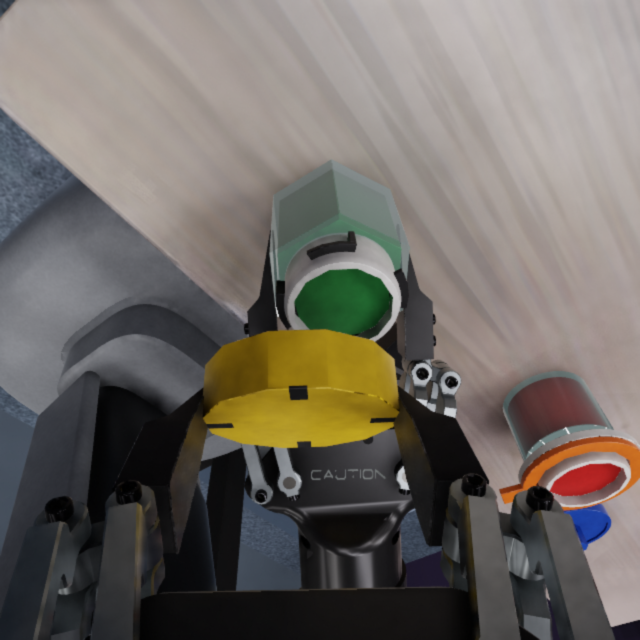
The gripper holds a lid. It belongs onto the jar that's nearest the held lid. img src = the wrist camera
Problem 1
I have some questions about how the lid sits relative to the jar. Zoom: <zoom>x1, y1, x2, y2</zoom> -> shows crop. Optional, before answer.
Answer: <zoom>100, 190, 460, 550</zoom>
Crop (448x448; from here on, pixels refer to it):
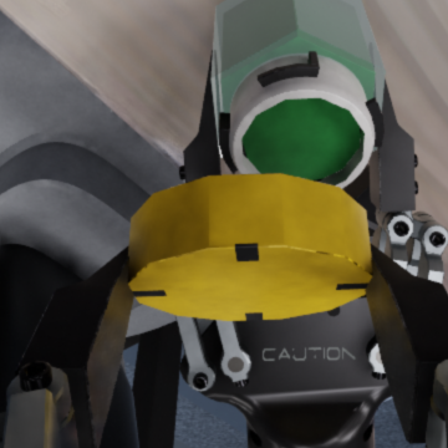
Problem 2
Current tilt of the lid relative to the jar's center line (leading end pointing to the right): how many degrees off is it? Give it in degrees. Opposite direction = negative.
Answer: 1
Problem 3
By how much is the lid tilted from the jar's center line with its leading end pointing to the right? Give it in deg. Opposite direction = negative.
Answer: 1
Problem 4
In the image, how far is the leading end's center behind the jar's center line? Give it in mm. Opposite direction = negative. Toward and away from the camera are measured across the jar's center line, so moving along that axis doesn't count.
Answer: -1.3
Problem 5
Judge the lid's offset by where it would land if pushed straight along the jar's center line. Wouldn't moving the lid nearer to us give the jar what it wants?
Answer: No
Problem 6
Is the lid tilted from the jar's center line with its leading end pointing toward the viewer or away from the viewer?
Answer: Toward
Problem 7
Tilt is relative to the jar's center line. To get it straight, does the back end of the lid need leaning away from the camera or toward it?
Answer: Toward the camera
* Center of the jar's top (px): (303, 149)
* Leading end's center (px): (250, 225)
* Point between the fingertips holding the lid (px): (250, 246)
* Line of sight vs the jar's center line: 39°
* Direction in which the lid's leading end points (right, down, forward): [-0.04, -0.88, 0.48]
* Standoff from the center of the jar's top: 32.9 mm
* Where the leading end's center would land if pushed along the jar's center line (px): (248, 150)
